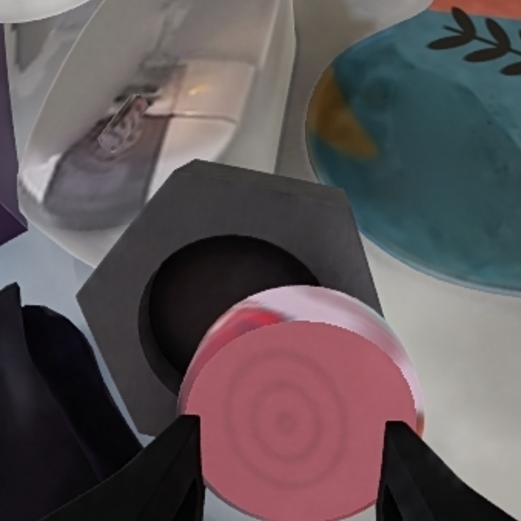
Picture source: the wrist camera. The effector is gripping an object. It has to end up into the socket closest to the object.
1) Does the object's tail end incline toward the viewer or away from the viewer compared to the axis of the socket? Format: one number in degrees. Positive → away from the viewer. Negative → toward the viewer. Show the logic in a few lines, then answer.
Leading end at [300, 390]
10 mm back along its center line: [300, 411]
If it were straight, that would be at [300, 413]
The difference has a component of 2.2 px toward the viewer
At about 4.37 px/mm, that's 2.2 / 4.37 = 0.5 mm
Its tail end leans asin(0.5 / 10) = 3° that way, so its leading end points away from the viewer
So: -3
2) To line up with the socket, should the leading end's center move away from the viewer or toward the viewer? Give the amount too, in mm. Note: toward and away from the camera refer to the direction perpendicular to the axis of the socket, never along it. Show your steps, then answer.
Leading end at [300, 390], socket at [233, 331]
Gap along the axis ≈ 19.4 mm
Pushed straight in, it lands at [301, 352]
Its miss has a component of 9.8 px away from the viewer
Scale that way ≈ 3.79 px/mm
Offset = 9.8 / 3.79 = 2.6 mm
So: 2.6 mm toward
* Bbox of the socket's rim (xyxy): [137, 234, 333, 417]
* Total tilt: 3 degrees
